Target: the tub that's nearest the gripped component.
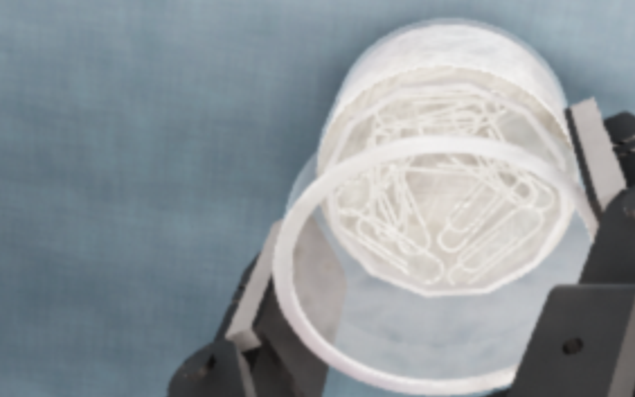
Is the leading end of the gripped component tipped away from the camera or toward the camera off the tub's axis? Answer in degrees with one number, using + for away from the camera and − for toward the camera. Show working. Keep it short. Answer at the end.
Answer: If it were straight, the gripped component would be seen about 35° from end-on
It's seen about 41° from end-on
Its back end leans 41 - 35 = 6° away from the camera, so its leading end points toward the camera
Final answer: -6
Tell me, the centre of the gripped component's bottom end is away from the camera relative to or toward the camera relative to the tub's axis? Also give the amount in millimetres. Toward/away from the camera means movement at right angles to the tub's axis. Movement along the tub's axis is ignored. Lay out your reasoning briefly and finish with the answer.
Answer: Leading end at (443, 233), tub at (446, 196)
Gap along the axis ≈ 18.4 mm
Pushed straight on, it lands at (447, 183)
Its miss has a component of 13.1 px toward the camera
Scale that way ≈ 3.97 px/mm
Offset = 13.1 / 3.97 = 3.3 mm
Final answer: toward, 3.3 mm
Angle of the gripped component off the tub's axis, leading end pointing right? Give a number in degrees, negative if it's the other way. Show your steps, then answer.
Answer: Leading end at (443, 233)
10 mm back along its center line: (444, 271)
If it were straight, that would be at (440, 266)
The difference has a component of 4.0 px right
At about 5.46 px/mm, that's 4.0 / 5.46 = 0.7 mm
Its back end leans asin(0.7 / 10) = 4° that way, so its leading end points left
Final answer: -4
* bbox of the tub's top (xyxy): [323, 84, 567, 296]
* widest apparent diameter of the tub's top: 247 px
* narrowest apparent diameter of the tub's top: 212 px
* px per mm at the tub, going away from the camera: 3.9
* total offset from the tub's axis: 3.3 mm
